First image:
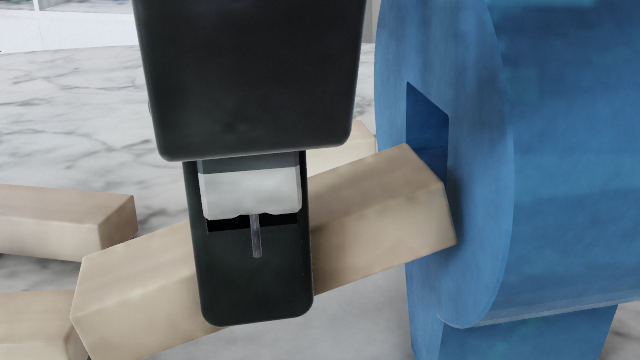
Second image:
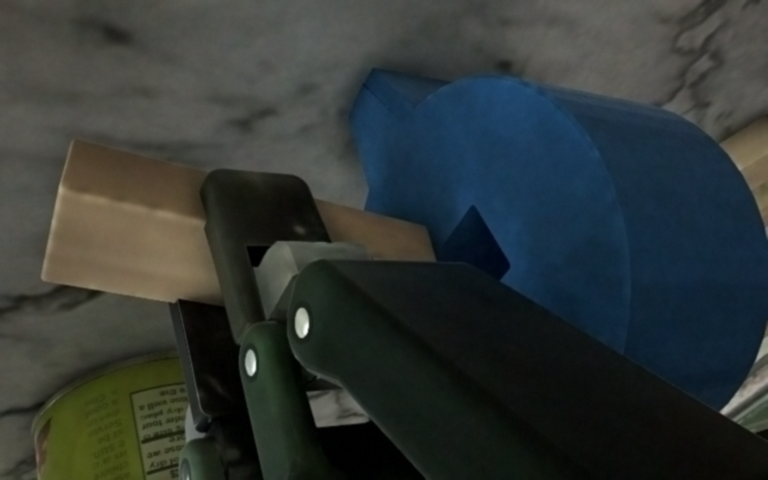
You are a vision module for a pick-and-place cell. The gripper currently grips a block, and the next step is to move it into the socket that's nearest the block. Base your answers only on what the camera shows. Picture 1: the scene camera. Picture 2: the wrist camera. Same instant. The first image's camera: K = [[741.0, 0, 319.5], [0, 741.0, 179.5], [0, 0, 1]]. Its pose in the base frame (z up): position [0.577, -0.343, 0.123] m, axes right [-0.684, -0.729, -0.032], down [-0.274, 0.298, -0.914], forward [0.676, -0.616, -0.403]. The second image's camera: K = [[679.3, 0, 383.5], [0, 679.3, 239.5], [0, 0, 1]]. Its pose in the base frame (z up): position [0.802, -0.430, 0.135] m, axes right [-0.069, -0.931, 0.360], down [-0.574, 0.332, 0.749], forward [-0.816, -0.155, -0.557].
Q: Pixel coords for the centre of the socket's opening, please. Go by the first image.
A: (425, 134)
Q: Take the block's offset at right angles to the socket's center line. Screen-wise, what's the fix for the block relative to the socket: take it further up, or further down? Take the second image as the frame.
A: Take it further up on the screen.
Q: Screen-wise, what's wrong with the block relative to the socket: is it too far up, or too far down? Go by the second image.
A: It's too far down on the screen.
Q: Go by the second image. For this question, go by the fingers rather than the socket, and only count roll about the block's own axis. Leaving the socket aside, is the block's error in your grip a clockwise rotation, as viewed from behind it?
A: No
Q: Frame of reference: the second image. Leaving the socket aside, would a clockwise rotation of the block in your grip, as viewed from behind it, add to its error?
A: No
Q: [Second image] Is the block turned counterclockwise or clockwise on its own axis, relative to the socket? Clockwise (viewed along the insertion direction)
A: Counterclockwise
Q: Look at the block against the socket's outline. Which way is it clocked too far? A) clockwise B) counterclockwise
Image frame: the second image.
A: B
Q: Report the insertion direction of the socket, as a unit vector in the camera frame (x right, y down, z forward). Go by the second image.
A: [0.83, 0.01, 0.55]
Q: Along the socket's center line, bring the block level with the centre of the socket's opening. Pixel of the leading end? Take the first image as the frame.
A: (443, 188)
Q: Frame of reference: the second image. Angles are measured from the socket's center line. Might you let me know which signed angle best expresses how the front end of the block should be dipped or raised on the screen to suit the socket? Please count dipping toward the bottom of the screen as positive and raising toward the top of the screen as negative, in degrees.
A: -12°
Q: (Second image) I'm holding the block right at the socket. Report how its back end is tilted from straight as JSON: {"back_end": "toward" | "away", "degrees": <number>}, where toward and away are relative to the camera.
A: {"back_end": "away", "degrees": 8}
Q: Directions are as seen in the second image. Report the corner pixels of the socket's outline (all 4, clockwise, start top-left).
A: (473, 203), (511, 266), (445, 346), (414, 284)
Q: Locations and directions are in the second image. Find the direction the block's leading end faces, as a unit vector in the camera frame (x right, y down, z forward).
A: [0.89, 0.21, 0.40]
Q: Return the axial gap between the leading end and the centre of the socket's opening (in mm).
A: 3
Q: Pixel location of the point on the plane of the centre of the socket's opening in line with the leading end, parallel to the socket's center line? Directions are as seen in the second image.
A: (418, 283)
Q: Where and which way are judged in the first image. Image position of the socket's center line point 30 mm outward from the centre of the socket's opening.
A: (293, 148)
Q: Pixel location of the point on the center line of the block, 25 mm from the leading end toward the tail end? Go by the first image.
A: (320, 230)
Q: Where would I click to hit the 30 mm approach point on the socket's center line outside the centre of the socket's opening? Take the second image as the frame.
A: (338, 278)
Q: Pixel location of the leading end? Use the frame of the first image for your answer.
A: (431, 190)
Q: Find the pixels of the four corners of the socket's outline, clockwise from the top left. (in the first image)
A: (406, 80), (449, 116), (446, 194), (405, 149)
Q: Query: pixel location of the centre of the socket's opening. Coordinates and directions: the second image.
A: (458, 276)
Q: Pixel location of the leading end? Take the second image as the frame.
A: (409, 283)
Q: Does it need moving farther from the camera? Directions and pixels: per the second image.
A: No.
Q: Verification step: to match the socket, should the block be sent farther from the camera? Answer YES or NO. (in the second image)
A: NO
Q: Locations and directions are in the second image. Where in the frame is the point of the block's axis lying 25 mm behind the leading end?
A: (308, 262)
